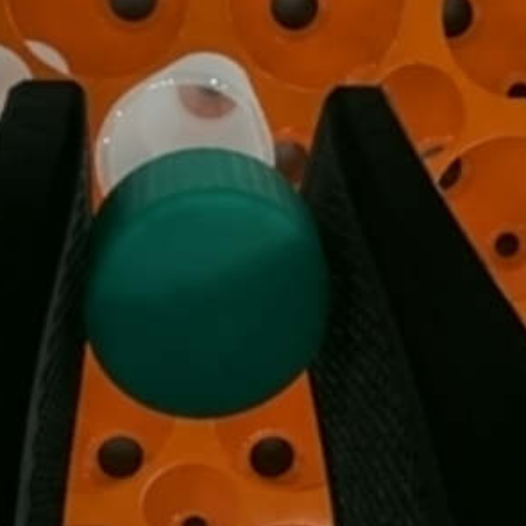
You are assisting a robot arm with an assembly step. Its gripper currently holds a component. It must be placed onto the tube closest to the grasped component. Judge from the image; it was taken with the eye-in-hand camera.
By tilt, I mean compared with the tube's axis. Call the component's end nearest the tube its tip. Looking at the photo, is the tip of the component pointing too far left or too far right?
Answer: It's pointing too far left.
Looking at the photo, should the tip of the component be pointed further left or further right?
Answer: It should be pointed further right.
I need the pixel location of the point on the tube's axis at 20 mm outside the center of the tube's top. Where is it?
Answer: [170, 210]
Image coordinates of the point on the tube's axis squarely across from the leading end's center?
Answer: [185, 163]
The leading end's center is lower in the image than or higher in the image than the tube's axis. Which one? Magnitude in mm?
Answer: Lower, 9 mm
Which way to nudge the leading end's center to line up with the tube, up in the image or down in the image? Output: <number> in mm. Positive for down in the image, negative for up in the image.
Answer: -9
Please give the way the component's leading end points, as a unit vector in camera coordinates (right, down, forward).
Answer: [-0.18, -0.20, 0.96]
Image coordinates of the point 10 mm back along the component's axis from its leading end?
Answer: [210, 303]
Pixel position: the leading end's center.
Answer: [203, 258]
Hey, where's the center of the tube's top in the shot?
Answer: [185, 160]
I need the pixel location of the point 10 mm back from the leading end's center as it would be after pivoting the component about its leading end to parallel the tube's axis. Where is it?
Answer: [199, 294]
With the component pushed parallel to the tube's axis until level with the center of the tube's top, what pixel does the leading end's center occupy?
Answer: [203, 253]
